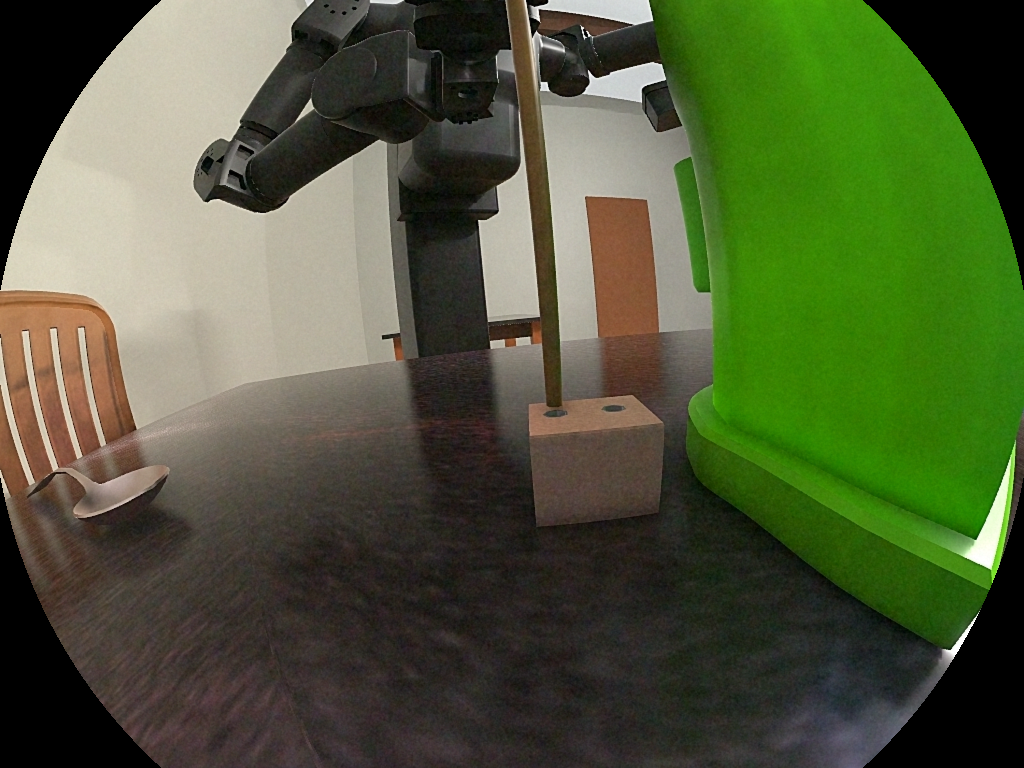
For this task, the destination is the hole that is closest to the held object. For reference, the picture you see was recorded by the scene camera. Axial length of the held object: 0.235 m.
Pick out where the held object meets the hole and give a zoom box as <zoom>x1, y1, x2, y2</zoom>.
<zoom>490, 300, 620, 430</zoom>
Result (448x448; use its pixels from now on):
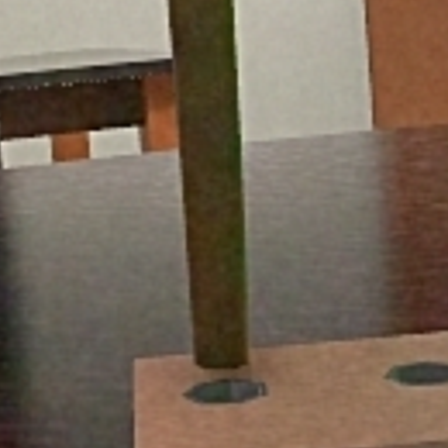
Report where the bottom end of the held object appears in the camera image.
(223, 362)
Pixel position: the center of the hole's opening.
(226, 391)
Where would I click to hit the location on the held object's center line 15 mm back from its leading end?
(212, 174)
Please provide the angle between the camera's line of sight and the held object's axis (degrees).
74°
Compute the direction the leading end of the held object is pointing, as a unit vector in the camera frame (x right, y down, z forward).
[0.08, 0.97, 0.21]
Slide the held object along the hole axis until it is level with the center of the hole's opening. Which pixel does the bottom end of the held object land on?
(223, 372)
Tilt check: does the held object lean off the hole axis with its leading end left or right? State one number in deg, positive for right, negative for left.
-1
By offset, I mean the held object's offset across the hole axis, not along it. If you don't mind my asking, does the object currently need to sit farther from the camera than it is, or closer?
closer
